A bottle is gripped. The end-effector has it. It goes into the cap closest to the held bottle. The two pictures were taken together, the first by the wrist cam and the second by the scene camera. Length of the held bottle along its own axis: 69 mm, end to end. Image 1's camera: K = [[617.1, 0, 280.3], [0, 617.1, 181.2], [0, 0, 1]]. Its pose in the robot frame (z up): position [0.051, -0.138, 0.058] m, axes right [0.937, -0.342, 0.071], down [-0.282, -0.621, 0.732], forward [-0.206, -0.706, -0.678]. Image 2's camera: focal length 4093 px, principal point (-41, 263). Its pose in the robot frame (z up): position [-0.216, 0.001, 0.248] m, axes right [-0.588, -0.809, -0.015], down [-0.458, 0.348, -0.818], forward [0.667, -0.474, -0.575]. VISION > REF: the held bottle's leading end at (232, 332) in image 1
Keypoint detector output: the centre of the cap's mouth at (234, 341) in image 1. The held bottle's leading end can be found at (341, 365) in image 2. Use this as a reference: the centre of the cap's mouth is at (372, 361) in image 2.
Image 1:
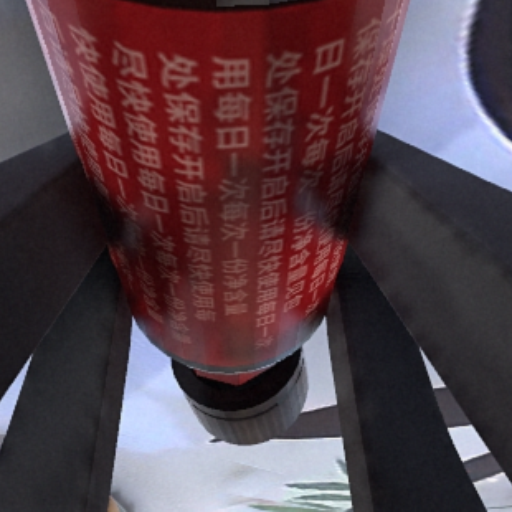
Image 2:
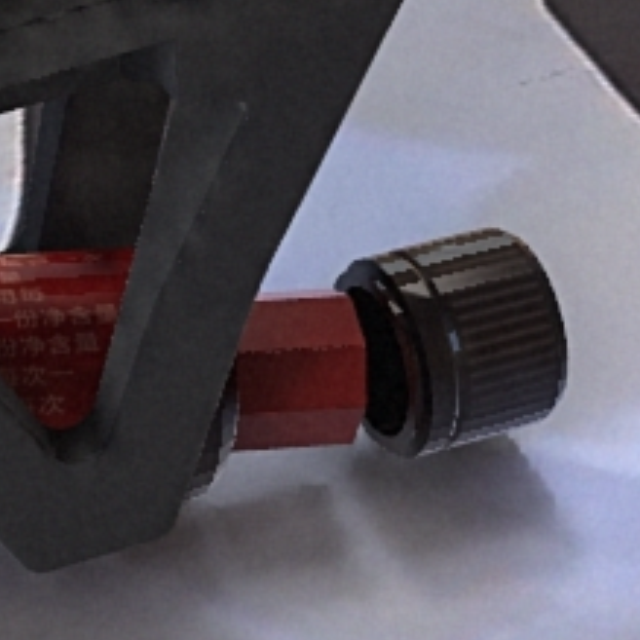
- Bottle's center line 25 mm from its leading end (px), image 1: (230, 240)
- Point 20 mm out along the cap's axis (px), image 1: (208, 264)
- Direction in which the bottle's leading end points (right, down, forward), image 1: [-0.05, 0.60, 0.80]
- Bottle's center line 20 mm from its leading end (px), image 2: (141, 379)
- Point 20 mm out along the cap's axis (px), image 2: (183, 410)
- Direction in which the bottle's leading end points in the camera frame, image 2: [0.97, -0.06, 0.24]
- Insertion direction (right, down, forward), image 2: [0.93, -0.23, 0.30]
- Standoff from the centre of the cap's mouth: 3.3 mm
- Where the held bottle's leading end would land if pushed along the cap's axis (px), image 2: (372, 357)
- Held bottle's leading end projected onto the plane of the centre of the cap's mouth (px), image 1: (235, 343)
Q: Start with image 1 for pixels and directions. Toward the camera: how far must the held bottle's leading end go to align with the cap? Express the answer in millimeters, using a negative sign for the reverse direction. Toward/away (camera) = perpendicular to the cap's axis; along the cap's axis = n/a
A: -0.4
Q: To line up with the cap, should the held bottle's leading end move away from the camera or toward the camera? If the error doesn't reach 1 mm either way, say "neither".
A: neither
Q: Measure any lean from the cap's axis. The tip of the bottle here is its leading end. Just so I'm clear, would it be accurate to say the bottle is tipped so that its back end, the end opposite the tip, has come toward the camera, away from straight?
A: Yes
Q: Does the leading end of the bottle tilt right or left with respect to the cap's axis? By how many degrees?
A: 7° left
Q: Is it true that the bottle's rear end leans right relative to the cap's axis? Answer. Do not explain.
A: Yes
